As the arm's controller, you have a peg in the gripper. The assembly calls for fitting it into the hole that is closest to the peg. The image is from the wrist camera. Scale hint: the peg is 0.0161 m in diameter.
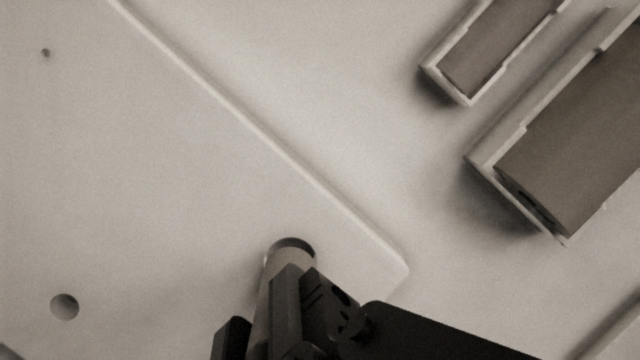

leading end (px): [290, 269]
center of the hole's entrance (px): [290, 263]
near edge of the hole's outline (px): [290, 237]
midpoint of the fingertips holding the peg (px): [281, 332]
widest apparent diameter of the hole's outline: 53 px
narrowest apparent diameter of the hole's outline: 50 px
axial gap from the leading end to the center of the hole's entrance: 5.1 mm
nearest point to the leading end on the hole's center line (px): [290, 268]
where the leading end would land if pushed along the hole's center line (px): [290, 264]

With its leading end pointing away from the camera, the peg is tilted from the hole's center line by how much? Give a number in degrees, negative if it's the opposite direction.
-8.1

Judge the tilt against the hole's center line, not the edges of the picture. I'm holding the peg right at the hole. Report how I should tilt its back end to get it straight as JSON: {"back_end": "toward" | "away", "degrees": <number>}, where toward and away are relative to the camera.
{"back_end": "toward", "degrees": 8.1}

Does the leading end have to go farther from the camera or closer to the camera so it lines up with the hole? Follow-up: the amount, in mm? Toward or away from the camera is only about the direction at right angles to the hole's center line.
closer, 0.3 mm
